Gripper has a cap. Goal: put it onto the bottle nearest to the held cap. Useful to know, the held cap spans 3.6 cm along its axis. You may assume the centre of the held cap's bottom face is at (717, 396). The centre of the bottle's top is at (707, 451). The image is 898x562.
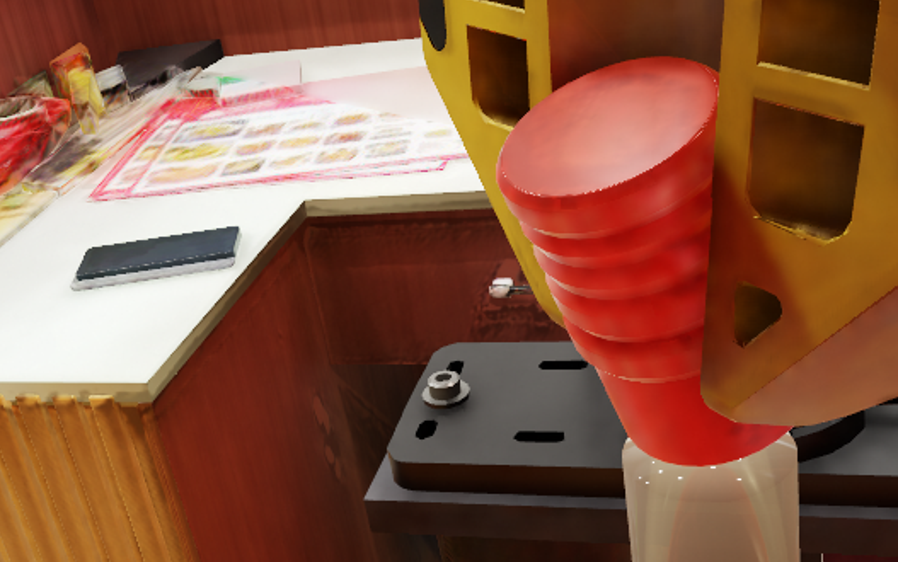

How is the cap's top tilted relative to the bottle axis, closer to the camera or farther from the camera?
closer

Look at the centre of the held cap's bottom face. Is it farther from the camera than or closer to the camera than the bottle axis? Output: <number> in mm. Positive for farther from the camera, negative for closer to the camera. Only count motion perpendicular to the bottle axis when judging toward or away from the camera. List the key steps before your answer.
Bottom at (717, 396), bottle at (707, 451)
Gap along the axis ≈ 6.3 mm
Pushed straight on, it lands at (720, 444)
Its miss has a component of 7.0 px farther from the camera
Scale that way ≈ 5.22 px/mm
Offset = 7.0 / 5.22 = 1.3 mm
=> 1.3

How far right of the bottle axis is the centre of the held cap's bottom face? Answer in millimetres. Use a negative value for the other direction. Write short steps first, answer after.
Bottom at (717, 396), bottle at (707, 451)
Gap along the axis ≈ 6.3 mm
Pushed straight on, it lands at (720, 444)
Its miss has a component of 12.7 px right
Scale that way ≈ 9.51 px/mm
Offset = 12.7 / 9.51 = 1.3 mm
=> 1.3

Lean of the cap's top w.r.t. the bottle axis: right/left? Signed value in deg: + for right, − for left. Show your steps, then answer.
Bottom at (717, 396)
30 mm back along its center line: (628, 178)
If it were straight, that would be at (702, 132)
The difference has a component of 76.0 px left
At about 10.84 px/mm, that's 76.0 / 10.84 = 7.0 mm
Its top leans asin(7.0 / 30) = 13° that way, so its bottom points right
=> -13
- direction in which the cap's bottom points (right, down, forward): [0.44, 0.71, 0.55]
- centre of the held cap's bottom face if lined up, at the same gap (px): (704, 403)
